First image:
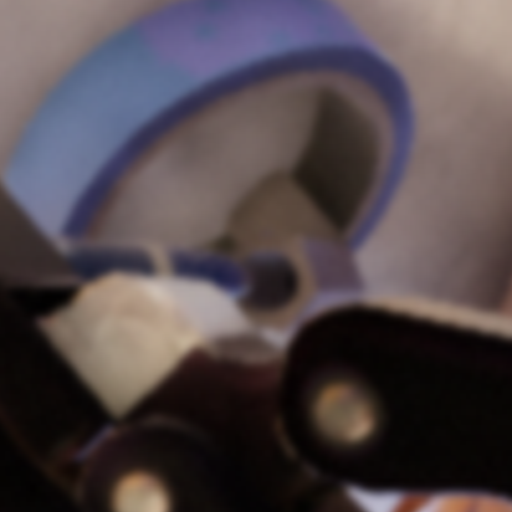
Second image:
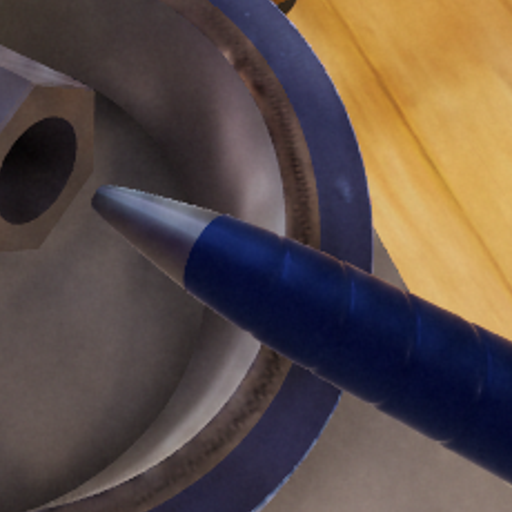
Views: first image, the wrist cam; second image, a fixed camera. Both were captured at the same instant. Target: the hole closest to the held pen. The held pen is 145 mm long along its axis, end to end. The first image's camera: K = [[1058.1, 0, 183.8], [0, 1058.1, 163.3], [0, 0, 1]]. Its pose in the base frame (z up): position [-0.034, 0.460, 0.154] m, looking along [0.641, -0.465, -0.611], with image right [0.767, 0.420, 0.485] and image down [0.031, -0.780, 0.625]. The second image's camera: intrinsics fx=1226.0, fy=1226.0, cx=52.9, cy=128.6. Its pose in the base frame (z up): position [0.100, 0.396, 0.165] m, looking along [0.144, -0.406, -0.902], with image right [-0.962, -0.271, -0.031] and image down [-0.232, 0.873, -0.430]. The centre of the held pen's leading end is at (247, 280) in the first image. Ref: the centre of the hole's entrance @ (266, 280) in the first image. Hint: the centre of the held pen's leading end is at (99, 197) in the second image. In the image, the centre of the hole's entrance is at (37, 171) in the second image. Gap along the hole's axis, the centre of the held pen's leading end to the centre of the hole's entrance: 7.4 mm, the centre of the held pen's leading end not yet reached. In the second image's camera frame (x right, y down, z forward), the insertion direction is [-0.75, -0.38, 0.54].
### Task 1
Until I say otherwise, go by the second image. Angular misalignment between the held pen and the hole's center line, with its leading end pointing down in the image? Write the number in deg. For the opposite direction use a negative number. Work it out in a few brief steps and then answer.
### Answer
Leading end at (99, 197)
30 mm back along its center line: (352, 329)
If it were straight, that would be at (351, 329)
The difference has a component of 0.7 px up in the image
At about 10.89 px/mm, that's 0.7 / 10.89 = 0.1 mm
Its back end leans asin(0.1 / 30) = 0° that way
Final answer: 0
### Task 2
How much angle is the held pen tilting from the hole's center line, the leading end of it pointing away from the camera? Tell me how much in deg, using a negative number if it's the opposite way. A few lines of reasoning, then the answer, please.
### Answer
Leading end at (99, 197)
30 mm back along its center line: (352, 329)
If it were straight, that would be at (351, 329)
The difference has a component of 0.1 px farther from the camera
At about 3.24 px/mm, that's 0.1 / 3.24 = 0.0 mm
Its back end leans asin(0.0 / 30) = 0° that way
Final answer: 0
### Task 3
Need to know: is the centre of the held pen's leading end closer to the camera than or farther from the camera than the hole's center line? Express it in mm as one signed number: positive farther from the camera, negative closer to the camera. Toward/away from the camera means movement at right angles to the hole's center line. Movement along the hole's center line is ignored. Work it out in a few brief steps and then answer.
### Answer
The second image: leading end at (99, 197), hole at (37, 171)
The first image: leading end at (247, 280), hole at (266, 280)
Let g be the gap along the axis, d the offset away from the second image's camera, and s the offset downward in the second image
s ≈ -0.7 mm
In the second image it looks 7.1 mm out along the axis: 0.84 g + 0.54 d = 7.1
In the first image it looks 4.0 mm out along the axis: 0.32 g + 0.86 d - 0.4 s = 4.0
Solving: g = 7.5 mm, d = 1.6 mm
Final answer: 1.6
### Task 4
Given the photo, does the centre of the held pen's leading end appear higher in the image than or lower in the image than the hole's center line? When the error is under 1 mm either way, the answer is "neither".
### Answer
neither
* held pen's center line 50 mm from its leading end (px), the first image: (139, 278)
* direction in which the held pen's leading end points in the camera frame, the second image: [-0.75, -0.37, 0.54]
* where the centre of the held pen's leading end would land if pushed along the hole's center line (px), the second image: (46, 169)
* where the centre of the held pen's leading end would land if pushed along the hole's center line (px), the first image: (259, 280)
